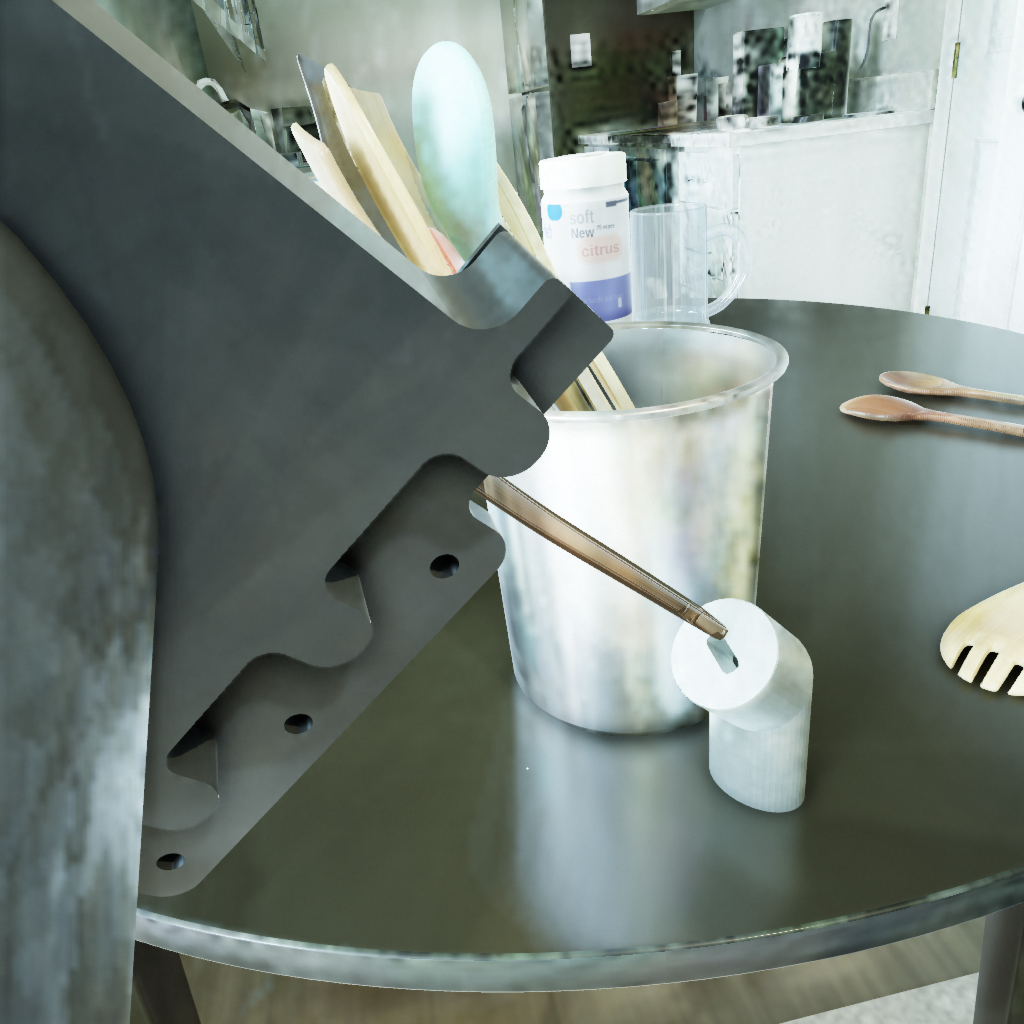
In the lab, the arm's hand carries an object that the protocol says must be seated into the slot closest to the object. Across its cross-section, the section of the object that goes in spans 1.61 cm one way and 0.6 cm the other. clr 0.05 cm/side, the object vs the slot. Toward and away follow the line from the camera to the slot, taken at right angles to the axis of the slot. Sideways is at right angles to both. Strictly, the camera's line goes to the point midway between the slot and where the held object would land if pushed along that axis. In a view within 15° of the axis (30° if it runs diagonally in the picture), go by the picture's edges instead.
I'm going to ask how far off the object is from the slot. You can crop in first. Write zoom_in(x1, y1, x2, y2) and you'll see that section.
zoom_in(570, 540, 740, 710)
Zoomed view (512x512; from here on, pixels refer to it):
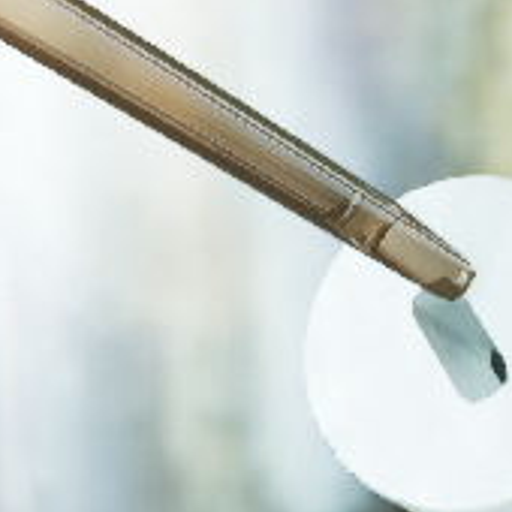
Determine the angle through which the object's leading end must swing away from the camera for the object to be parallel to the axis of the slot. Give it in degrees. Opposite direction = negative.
-7
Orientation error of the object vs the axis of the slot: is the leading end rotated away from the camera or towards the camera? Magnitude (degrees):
Away, 7°
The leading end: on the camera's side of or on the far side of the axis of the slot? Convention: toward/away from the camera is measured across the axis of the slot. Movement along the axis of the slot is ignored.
Far side
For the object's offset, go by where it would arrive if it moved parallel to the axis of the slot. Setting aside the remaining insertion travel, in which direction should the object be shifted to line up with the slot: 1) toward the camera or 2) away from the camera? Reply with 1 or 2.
1
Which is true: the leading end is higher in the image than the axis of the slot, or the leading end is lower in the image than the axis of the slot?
Higher
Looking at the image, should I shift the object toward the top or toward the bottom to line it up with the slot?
Shift it toward the bottom of the image.
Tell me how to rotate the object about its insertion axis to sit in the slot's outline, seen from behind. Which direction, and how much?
Clockwise, 17 degrees
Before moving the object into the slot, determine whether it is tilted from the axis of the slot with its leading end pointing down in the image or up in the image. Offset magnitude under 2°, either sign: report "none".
none
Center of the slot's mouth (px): (458, 339)
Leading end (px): (424, 254)
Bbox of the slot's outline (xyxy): [411, 278, 507, 401]
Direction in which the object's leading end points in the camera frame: [0.55, 0.33, 0.77]
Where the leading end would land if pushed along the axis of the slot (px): (432, 260)
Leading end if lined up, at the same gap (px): (449, 333)
